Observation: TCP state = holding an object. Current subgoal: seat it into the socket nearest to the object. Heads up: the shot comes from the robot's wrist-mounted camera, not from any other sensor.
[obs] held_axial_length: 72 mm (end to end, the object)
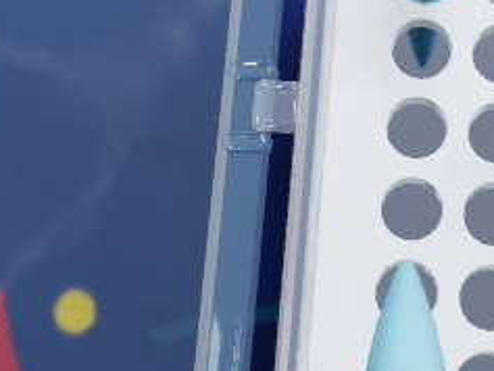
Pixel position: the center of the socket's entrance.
x=405, y=293
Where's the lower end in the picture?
x=406, y=265
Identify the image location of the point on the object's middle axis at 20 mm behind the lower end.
x=405, y=313
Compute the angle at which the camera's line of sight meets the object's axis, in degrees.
13
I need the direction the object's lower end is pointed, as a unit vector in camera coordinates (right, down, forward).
[0.00, 0.00, 1.00]
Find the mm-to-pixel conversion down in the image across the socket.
8.2
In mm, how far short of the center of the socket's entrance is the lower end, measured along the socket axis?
Can't tell exactly when looking along the axis: about 28 to 51 mm. A side view would help.
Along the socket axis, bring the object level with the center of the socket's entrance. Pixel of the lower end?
x=407, y=292
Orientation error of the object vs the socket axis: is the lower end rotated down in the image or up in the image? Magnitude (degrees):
19° up
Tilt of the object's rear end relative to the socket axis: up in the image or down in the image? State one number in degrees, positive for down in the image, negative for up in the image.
19
